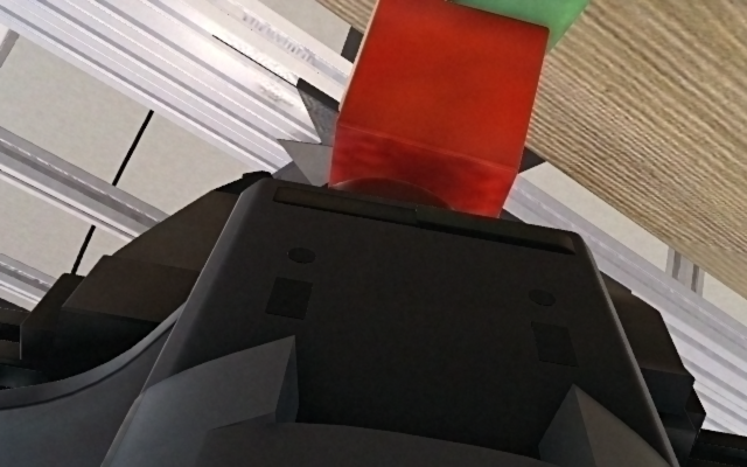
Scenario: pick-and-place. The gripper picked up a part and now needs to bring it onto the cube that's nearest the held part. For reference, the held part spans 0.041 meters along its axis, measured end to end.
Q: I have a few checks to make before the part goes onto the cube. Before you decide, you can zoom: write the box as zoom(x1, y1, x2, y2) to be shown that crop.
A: zoom(190, 40, 590, 440)
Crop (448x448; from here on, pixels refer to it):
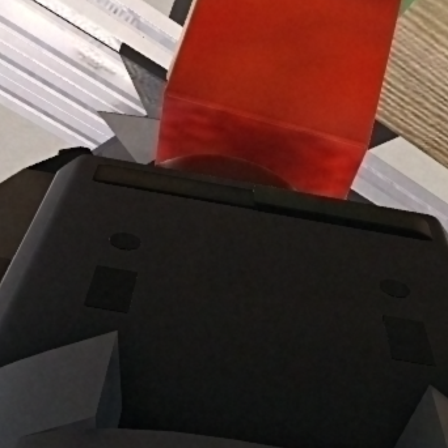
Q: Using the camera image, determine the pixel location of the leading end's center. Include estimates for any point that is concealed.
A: (216, 225)
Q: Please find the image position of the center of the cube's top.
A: (251, 175)
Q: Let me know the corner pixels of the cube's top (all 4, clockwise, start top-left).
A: (161, 91), (374, 153), (326, 244), (149, 192)
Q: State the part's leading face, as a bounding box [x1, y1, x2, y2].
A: [116, 148, 319, 291]
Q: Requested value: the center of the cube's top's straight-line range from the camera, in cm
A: 14.5 cm
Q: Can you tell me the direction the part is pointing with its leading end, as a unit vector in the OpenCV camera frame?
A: [0.12, -0.70, 0.70]
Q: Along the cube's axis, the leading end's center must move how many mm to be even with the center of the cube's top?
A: 9.3 mm
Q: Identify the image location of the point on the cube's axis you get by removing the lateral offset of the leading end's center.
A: (235, 228)
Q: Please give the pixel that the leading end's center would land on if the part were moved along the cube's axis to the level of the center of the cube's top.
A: (232, 171)
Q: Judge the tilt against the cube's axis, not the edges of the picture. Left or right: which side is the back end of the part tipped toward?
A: Right
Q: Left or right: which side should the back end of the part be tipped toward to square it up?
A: Left
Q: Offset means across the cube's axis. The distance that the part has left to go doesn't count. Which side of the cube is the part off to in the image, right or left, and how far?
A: Left, 2.8 mm
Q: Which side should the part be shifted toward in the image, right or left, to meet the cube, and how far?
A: Right, 2.8 mm
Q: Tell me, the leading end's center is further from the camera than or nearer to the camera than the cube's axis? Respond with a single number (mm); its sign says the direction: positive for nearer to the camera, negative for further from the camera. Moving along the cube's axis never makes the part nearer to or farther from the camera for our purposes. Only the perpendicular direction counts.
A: -0.7
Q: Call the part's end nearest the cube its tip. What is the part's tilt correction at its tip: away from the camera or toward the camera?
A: The tip needs 18.0° toward the camera.
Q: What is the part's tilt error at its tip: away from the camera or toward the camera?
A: The tip is off by 18.0° away from the camera.
